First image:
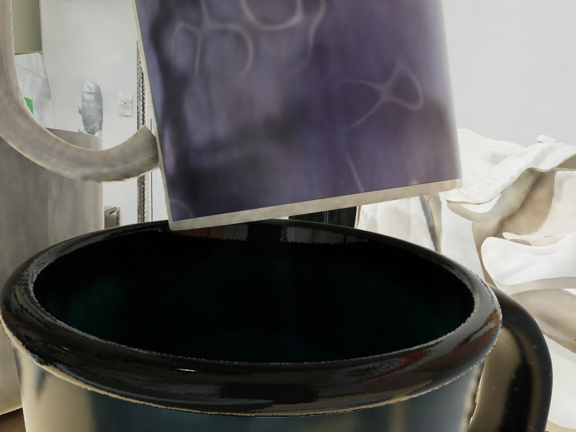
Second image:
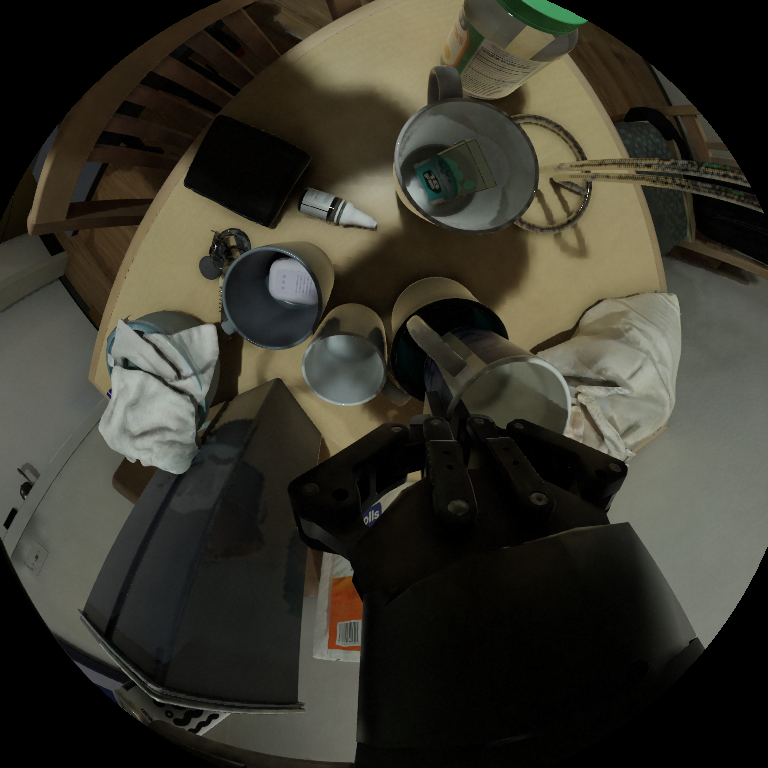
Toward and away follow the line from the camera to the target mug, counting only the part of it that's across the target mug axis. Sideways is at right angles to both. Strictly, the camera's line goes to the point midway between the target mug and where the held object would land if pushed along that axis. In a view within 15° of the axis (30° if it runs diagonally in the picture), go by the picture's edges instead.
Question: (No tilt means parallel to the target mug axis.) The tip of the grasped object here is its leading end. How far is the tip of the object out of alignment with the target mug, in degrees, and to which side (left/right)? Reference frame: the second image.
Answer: 6 degrees, left
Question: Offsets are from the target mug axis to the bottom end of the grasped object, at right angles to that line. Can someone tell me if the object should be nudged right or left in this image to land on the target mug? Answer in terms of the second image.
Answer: It should be nudged left.
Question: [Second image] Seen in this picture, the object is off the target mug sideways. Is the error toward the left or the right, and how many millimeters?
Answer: Toward the right, 8.0 mm
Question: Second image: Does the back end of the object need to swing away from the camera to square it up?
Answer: Yes
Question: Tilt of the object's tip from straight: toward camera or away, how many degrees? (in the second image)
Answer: Away, 12°
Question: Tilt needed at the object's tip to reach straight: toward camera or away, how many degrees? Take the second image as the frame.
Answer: Toward, 12°
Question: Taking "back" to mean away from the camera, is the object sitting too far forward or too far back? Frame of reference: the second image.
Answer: too far back
